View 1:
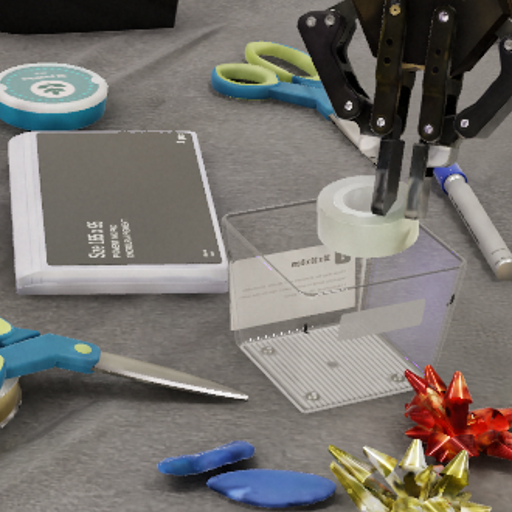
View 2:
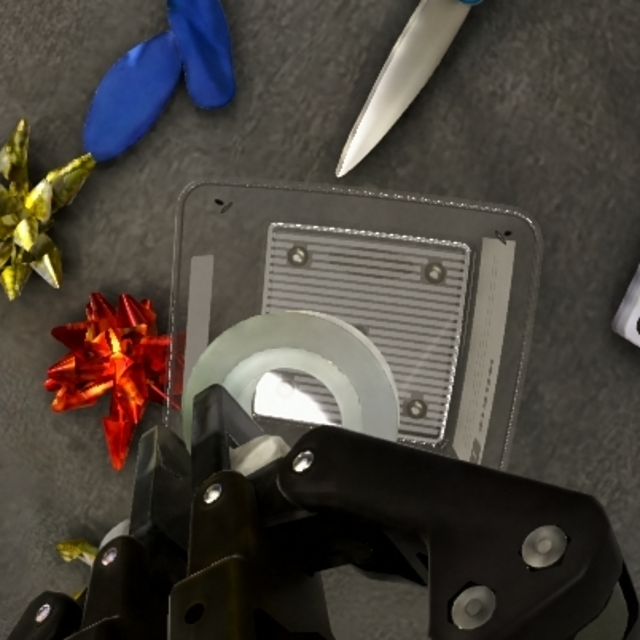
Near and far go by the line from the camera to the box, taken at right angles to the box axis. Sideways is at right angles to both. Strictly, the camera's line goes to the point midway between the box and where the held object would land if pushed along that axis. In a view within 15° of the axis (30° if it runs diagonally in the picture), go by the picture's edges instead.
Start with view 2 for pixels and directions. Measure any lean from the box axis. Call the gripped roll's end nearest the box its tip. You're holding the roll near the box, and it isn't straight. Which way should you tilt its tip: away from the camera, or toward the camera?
toward
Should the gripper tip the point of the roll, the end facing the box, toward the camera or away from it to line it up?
Toward the camera
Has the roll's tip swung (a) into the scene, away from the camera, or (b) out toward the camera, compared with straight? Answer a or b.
a
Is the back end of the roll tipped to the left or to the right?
left
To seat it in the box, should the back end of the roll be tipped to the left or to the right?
right
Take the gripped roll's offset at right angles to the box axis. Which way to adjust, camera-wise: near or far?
Near.
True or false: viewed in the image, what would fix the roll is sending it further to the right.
True
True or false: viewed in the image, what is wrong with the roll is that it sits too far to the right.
False
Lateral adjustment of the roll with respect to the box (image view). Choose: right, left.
Right
